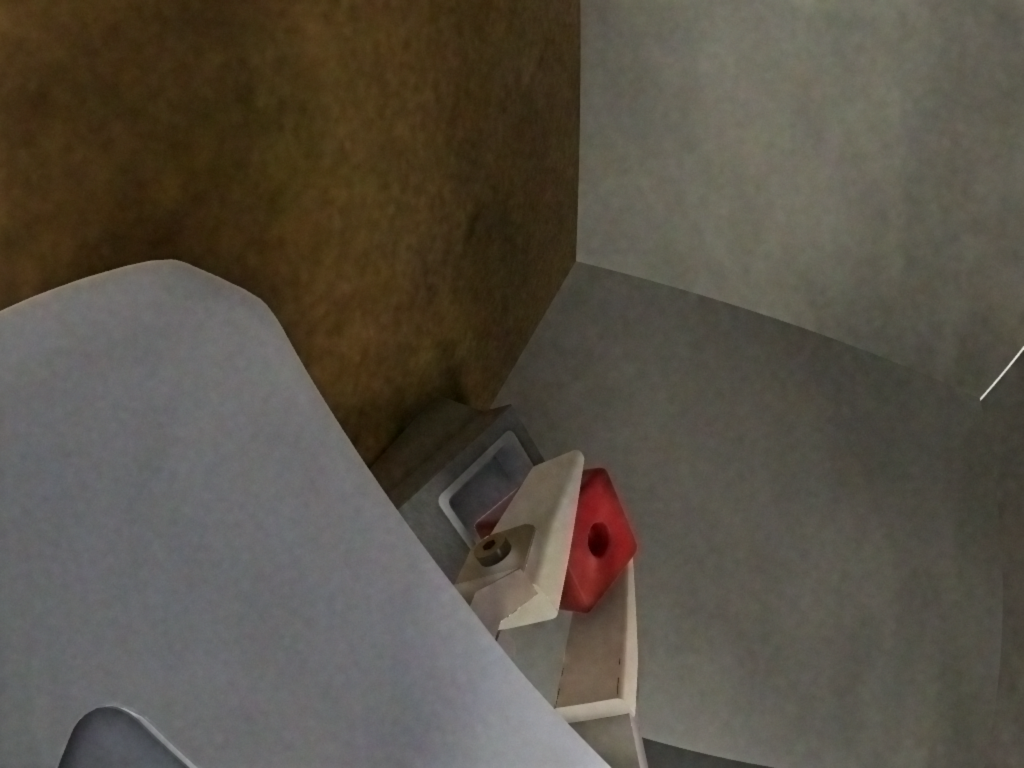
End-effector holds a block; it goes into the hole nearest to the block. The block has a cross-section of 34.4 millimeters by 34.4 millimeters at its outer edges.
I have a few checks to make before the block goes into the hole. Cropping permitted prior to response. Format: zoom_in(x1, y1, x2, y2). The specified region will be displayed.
zoom_in(370, 360, 670, 660)
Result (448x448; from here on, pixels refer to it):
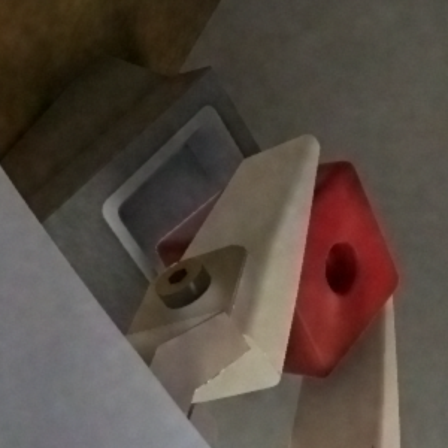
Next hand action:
Turn the block 8° anticlockwise, as seen from its back end. Move the block 10.9 mm toward the top of the picture and 2.8 mm further from the camera. Then push it straight in.
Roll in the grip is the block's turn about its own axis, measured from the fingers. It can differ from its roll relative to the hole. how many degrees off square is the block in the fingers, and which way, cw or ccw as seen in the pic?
8° cw
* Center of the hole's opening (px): [203, 221]
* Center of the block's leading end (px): [228, 265]
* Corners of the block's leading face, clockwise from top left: [149, 245], [242, 169], [294, 280], [213, 363]
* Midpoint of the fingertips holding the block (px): [319, 219]
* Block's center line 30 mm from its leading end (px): [326, 267]
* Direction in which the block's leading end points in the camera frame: [-0.67, 0.21, 0.71]
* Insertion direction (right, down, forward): [-0.66, 0.21, 0.72]
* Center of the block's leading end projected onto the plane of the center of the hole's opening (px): [194, 263]
